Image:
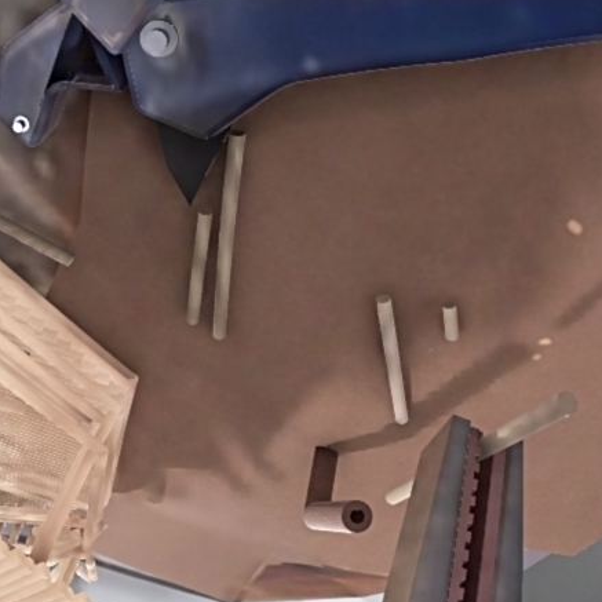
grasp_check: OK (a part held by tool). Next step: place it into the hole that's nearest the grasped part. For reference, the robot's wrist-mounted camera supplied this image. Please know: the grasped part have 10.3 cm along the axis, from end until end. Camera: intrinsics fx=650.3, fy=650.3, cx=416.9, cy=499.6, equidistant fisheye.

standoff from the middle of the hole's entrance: 12.8 mm
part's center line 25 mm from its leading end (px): (418, 483)

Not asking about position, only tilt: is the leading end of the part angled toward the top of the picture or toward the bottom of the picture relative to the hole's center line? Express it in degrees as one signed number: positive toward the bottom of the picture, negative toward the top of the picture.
+8

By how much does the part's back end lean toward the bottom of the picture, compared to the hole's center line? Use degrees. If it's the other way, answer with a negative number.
-8
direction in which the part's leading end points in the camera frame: [-0.33, 0.16, 0.93]
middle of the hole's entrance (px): (357, 516)
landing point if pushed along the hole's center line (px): (378, 498)
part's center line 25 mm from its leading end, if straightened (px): (424, 495)

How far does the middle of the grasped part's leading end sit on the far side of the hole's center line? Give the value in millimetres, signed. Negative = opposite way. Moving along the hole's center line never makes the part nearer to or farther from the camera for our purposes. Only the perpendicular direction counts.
+7.6

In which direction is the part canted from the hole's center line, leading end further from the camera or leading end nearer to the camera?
further

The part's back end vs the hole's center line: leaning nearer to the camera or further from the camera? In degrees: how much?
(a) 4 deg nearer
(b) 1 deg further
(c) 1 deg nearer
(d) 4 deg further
a
